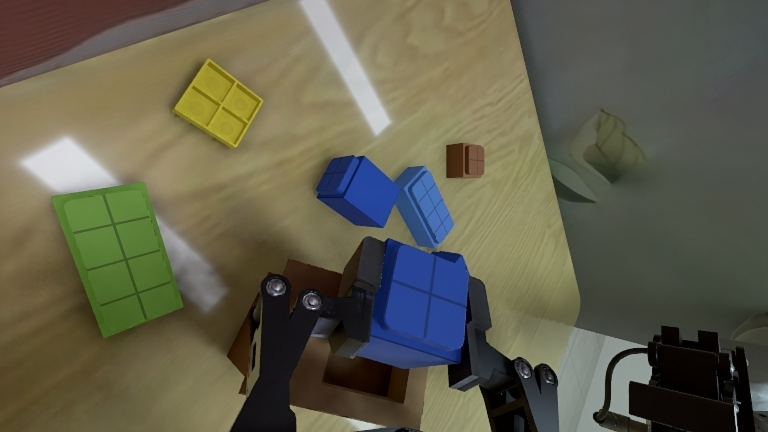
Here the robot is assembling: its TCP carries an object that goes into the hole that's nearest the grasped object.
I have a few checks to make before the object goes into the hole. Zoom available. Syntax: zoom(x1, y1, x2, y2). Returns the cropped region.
zoom(220, 162, 490, 432)
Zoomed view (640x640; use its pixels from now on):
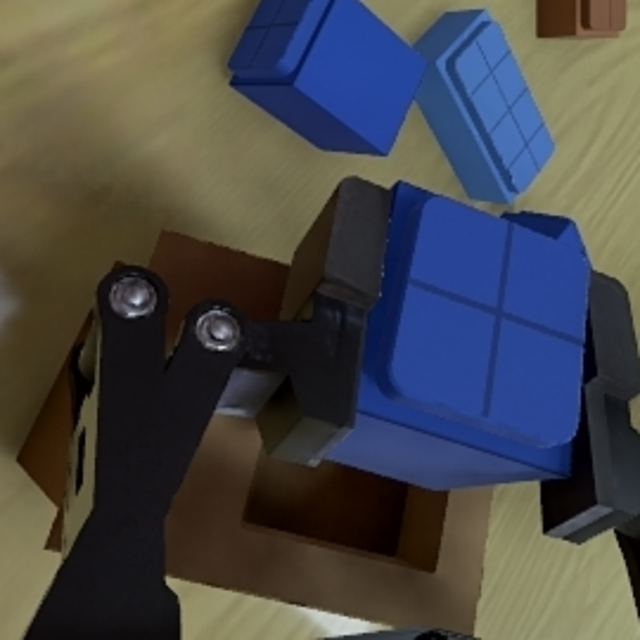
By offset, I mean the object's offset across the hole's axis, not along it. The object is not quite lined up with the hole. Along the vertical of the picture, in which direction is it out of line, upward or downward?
Upward
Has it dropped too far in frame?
No
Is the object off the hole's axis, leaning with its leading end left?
Yes
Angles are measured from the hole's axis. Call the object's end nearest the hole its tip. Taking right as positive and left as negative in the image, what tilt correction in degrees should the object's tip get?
8°
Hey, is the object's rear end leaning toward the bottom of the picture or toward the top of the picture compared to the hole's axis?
Up
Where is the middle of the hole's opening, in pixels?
(362, 442)
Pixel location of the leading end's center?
(373, 370)
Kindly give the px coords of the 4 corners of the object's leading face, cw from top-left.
(312, 256), (466, 312), (438, 491), (261, 439)
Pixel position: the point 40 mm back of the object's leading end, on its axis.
(486, 318)
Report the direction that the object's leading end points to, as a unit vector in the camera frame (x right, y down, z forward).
[-0.39, 0.43, 0.82]
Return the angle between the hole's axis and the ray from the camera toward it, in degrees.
13°
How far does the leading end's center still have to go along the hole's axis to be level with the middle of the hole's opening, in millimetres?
Hard to tell when looking along the axis: about 0 to 13 mm. A look from the side would help.
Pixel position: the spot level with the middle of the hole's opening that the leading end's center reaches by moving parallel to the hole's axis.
(367, 373)
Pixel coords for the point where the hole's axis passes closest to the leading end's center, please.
(368, 442)
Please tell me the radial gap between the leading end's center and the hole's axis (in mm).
12 mm
